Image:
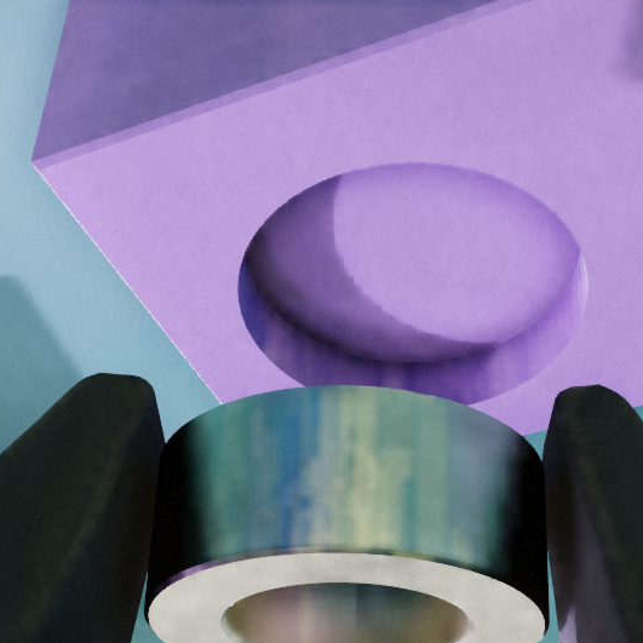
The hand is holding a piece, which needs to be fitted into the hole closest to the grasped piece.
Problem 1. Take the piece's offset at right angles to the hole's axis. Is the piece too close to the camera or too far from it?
Too close

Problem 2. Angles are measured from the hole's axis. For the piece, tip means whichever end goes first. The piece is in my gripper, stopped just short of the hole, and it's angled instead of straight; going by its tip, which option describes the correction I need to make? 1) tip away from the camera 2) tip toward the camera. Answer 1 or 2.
1

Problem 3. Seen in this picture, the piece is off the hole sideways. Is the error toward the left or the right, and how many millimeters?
Toward the left, 4 mm

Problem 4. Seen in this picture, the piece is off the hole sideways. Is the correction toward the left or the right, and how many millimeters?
Toward the right, 4 mm

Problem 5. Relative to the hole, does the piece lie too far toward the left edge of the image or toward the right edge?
It lies too far toward the left edge.
